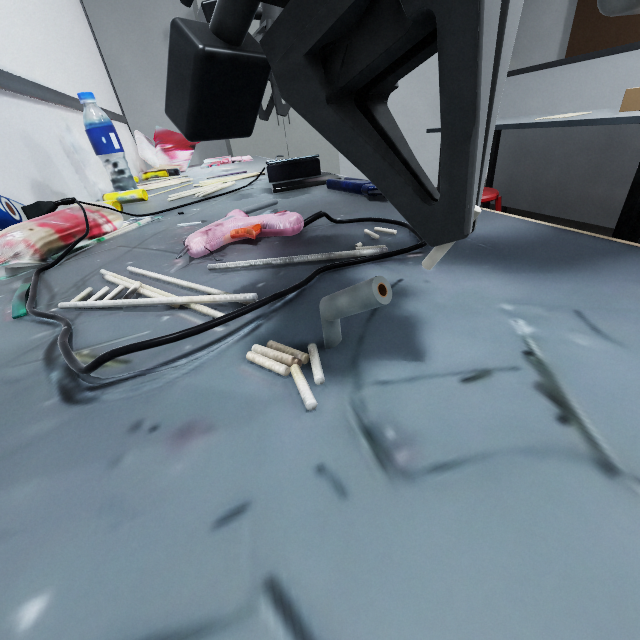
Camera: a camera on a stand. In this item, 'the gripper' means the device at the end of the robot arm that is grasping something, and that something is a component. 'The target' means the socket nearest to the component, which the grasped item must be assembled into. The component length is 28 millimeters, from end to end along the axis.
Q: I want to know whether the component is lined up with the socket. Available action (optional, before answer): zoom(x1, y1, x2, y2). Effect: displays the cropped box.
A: zoom(360, 220, 470, 330)
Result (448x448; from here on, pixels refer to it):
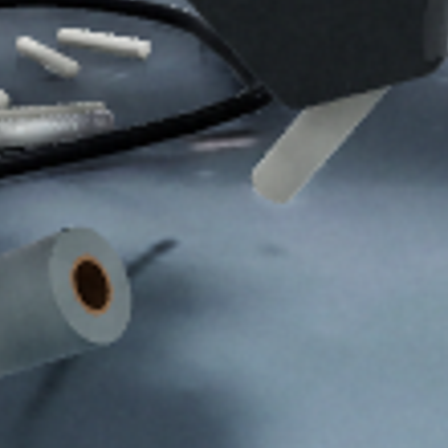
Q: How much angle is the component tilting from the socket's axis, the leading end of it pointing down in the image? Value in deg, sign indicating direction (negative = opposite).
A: 26.6
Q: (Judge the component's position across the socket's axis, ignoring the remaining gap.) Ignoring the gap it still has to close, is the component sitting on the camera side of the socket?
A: No
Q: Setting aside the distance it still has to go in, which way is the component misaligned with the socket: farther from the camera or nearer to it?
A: Farther
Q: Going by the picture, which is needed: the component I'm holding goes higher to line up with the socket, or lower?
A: lower
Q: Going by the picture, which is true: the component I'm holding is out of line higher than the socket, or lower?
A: higher
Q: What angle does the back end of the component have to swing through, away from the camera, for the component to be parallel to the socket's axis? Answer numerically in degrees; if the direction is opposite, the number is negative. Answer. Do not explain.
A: 4.4
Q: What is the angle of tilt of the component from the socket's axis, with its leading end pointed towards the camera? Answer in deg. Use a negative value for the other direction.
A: -4.4
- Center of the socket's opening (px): (91, 285)
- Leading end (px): (268, 189)
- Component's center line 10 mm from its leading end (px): (333, 113)
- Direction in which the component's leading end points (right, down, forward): [-0.35, 0.58, 0.74]
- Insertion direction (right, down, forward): [-0.62, 0.20, 0.76]
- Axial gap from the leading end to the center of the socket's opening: 23 mm
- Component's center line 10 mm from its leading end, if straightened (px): (364, 153)
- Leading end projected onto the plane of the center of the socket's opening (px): (90, 255)
